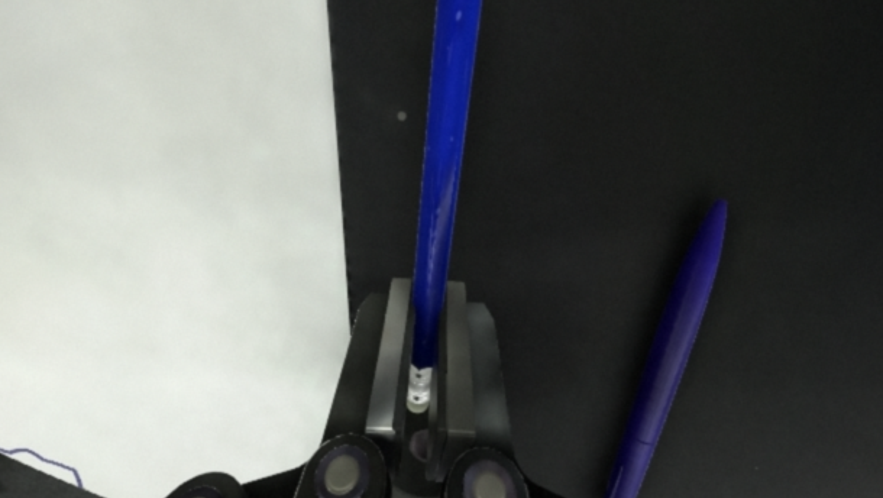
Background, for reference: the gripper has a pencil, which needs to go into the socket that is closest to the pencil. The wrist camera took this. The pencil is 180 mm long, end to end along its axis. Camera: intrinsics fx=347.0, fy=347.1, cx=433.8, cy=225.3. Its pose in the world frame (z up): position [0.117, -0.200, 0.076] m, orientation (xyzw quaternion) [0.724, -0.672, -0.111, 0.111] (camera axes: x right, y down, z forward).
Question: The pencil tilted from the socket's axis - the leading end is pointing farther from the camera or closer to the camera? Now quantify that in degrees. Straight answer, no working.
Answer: 6.0° farther
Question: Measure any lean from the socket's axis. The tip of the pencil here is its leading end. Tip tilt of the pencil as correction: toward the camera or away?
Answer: As correction, the tip should be tilted 6.0° toward the camera.
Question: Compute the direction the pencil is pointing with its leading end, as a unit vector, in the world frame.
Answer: [-0.99, 0.02, -0.10]
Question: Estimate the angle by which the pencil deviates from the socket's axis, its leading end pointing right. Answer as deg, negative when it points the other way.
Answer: -1.4
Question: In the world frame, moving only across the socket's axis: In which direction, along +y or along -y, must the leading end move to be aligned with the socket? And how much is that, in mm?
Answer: 3.6 mm -y
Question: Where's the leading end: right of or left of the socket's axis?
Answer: Left
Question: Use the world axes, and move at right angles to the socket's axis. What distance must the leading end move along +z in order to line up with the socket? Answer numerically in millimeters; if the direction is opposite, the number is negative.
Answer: 3.4
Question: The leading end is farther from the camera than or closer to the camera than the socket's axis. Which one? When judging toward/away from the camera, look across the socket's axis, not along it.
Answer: Farther
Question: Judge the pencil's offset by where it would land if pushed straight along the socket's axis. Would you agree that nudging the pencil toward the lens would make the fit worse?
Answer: No
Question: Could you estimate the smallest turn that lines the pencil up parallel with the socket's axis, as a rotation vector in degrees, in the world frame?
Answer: [0, 6, 1]
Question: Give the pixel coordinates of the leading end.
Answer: (417, 407)
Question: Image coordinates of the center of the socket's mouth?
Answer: (427, 444)
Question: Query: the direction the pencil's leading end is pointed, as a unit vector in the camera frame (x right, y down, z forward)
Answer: [-0.09, 0.91, 0.41]
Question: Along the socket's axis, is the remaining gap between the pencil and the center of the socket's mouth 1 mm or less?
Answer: No
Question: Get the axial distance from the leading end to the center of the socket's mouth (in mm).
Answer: 8.9
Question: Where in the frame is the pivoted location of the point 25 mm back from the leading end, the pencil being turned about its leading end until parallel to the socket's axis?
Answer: (422, 327)
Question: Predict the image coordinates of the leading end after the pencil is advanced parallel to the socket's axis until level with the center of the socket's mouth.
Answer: (415, 432)
